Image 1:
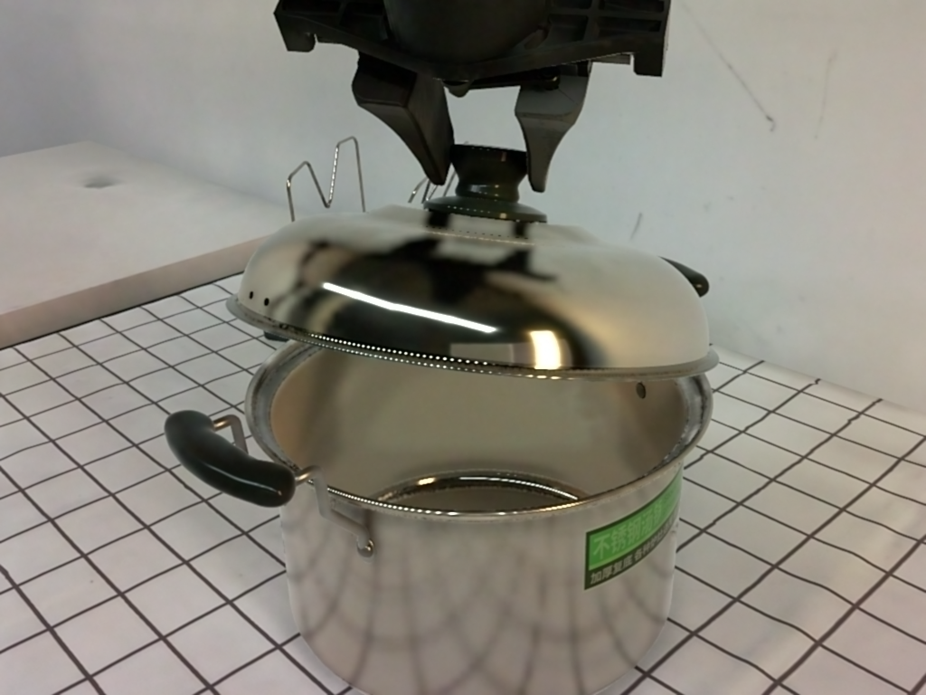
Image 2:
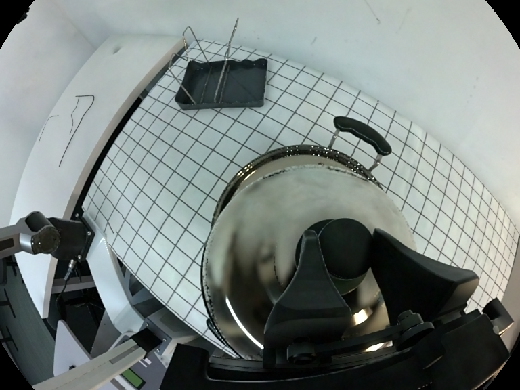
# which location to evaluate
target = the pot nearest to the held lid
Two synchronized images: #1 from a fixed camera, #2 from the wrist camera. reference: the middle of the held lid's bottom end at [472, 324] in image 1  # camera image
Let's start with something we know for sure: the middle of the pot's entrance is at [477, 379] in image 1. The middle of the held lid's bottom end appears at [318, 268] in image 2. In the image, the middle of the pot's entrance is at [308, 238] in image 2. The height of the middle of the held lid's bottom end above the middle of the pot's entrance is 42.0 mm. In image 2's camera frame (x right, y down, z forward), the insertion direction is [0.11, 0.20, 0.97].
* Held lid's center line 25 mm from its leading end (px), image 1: [479, 269]
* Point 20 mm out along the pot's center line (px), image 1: [477, 342]
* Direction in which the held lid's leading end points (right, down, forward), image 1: [-0.11, 0.98, 0.18]
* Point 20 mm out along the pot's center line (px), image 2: [310, 238]
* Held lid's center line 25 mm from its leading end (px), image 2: [325, 263]
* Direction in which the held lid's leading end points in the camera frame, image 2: [0.04, 0.47, 0.88]
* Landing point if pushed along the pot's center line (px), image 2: [311, 262]
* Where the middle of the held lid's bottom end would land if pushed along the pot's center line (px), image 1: [473, 406]

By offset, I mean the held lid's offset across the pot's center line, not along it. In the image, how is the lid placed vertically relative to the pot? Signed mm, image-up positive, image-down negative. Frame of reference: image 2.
-27 mm

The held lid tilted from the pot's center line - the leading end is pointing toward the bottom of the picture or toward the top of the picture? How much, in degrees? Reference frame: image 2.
16 degrees down
